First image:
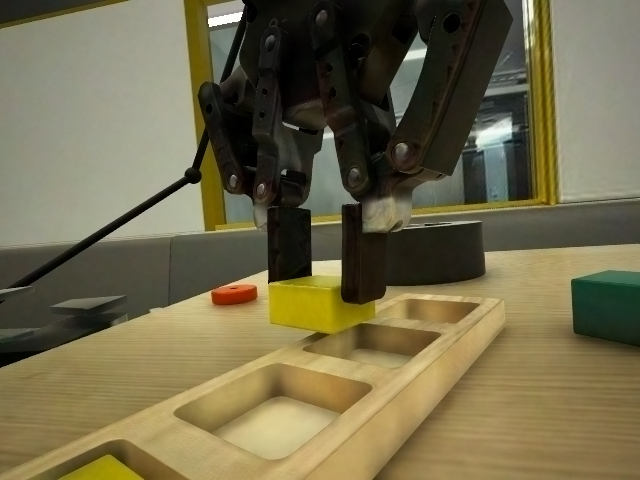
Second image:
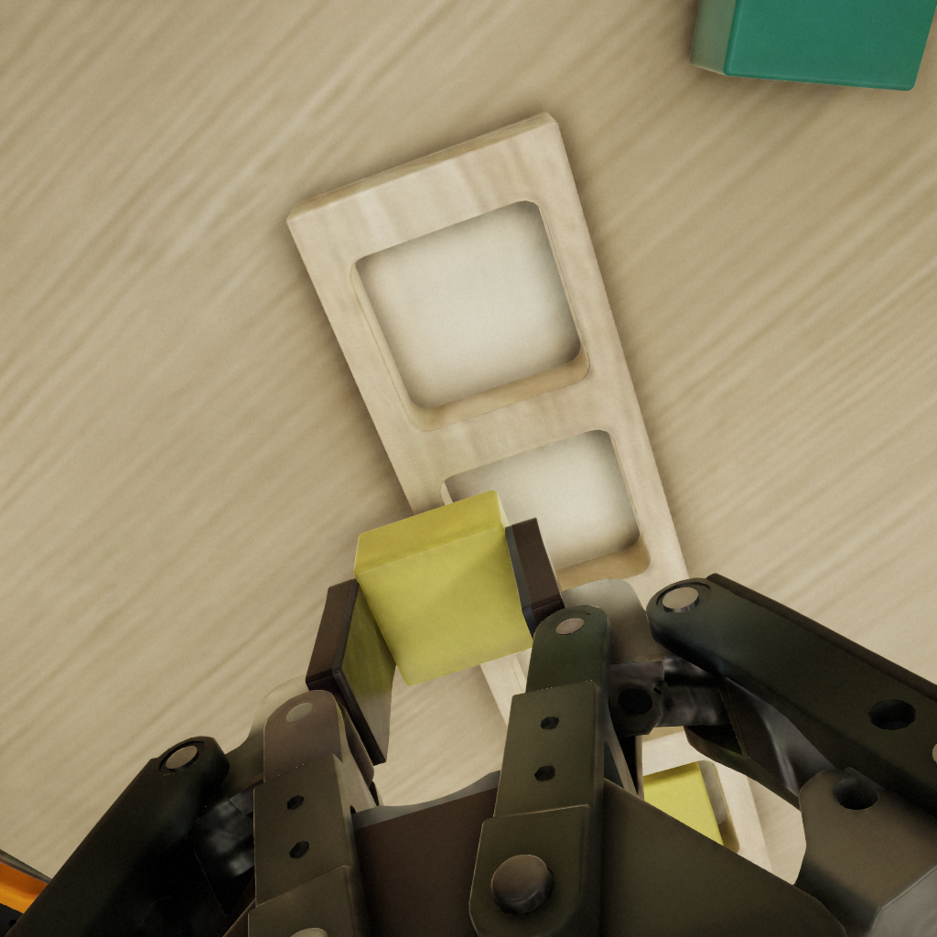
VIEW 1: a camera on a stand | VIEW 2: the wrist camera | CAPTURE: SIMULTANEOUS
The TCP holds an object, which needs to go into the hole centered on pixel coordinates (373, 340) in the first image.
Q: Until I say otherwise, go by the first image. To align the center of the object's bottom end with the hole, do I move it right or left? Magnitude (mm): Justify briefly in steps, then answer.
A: Leading end at x=323, y=321, hole at x=373, y=340
Gap along the axis ≈ 4.9 mm
Pushed straight in, it lands at x=324, y=333
Its miss has a component of 48.0 px left
Scale that way ≈ 2.58 px/mm
Offset = 48.0 / 2.58 = 18.6 mm
Answer: right, 18.6 mm

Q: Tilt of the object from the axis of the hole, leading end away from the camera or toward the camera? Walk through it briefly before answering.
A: Leading end at x=323, y=321
10 mm back along its center line: x=322, y=296
If it were straight, that would be at x=321, y=296
The difference has a component of 0.2 px away from the camera
At about 0.51 px/mm, that's 0.2 / 0.51 = 0.4 mm
Its tail end leans asin(0.4 / 10) = 2° that way, so its leading end points toward the camera
Answer: toward

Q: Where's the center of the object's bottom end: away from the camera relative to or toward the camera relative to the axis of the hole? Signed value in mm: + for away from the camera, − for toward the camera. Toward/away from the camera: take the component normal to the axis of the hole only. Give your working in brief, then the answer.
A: The first image: leading end at x=323, y=321, hole at x=373, y=340
The second image: leading end at x=450, y=568, hole at x=547, y=527
Let g be the gap along the axis, d the offset away from the first image's camera, and s the offset to the right in the first image
s ≈ -18.6 mm
In the first image it looks 8.5 mm out along the axis: 0.95 g + 0.31 d + 0.02 s = 8.5
In the second image it looks 4.4 mm out along the axis: 0.53 g - 0.63 d - 0.57 s = 4.4
Solving: g = 4.8 mm, d = 13.9 mm
Answer: 13.9

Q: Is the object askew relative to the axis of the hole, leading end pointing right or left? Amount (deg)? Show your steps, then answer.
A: Leading end at x=323, y=321
10 mm back along its center line: x=322, y=296
If it were straight, that would be at x=321, y=296
The difference has a component of 1.2 px right
At about 2.46 px/mm, that's 1.2 / 2.46 = 0.5 mm
Its tail end leans asin(0.5 / 10) = 3° that way, so its leading end points left
Answer: left, 3°
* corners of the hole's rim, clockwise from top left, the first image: x=297, y=349, x=356, y=321, x=445, y=332, x=397, y=369
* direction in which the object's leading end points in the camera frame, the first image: [0.03, 1.00, 0.01]
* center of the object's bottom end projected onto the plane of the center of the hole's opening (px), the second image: x=449, y=556

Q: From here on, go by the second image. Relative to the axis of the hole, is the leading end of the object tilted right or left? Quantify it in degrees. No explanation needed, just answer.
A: 0°

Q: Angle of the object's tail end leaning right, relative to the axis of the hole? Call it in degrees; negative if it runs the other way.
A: 0

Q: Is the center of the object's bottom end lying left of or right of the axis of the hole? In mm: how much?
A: left, 22.7 mm

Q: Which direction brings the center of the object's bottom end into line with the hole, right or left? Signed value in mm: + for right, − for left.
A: 22.7
